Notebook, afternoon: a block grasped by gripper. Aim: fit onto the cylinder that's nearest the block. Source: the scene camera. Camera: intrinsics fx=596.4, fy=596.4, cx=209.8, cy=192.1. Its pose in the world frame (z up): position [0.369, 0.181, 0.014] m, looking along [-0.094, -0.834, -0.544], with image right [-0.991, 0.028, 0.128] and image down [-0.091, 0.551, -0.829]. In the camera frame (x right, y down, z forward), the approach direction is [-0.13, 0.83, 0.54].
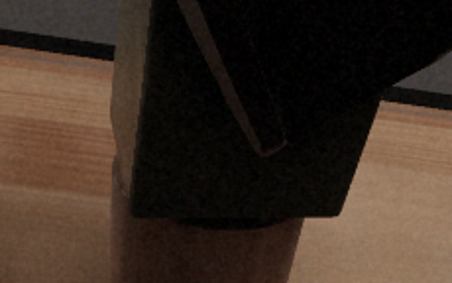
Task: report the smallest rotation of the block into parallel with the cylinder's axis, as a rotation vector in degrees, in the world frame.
[1, 1, 0]

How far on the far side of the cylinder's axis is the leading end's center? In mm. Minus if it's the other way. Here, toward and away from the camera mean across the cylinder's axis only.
0

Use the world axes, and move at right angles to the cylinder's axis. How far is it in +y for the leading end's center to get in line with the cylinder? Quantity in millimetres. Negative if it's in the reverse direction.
0

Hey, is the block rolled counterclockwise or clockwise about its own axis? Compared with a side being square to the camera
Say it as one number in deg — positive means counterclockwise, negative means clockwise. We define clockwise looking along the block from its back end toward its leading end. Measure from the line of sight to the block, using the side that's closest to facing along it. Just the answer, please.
+18
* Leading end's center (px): (216, 162)
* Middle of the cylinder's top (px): (212, 170)
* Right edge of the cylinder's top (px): (311, 185)
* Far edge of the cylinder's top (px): (219, 125)
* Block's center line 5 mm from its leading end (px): (222, 131)
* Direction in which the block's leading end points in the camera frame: [-0.15, 0.82, 0.55]
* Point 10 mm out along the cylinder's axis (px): (222, 106)
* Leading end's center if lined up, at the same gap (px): (213, 162)
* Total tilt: 2°
